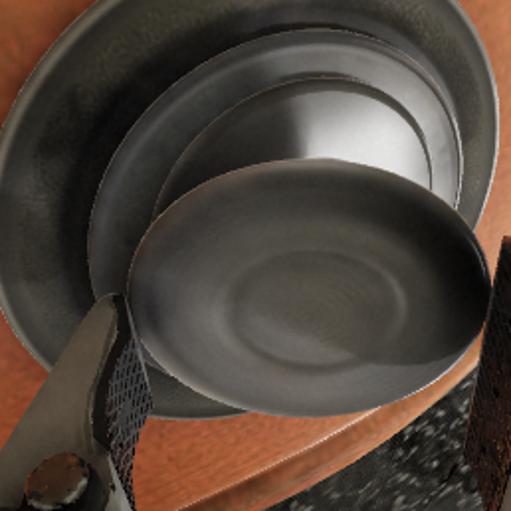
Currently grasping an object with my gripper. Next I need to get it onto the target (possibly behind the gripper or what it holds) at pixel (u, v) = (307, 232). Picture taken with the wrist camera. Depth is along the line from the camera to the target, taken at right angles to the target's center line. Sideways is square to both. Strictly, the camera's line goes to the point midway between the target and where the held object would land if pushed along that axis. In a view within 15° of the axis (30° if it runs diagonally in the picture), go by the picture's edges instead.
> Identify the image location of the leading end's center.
(309, 305)
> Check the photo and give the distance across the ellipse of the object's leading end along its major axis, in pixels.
359 px
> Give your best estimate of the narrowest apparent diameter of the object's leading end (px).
252 px
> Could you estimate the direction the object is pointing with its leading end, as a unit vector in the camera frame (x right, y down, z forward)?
[0.00, -0.63, 0.78]
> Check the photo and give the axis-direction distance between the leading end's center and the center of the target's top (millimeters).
21.5 mm
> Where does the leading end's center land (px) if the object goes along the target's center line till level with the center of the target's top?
(270, 252)
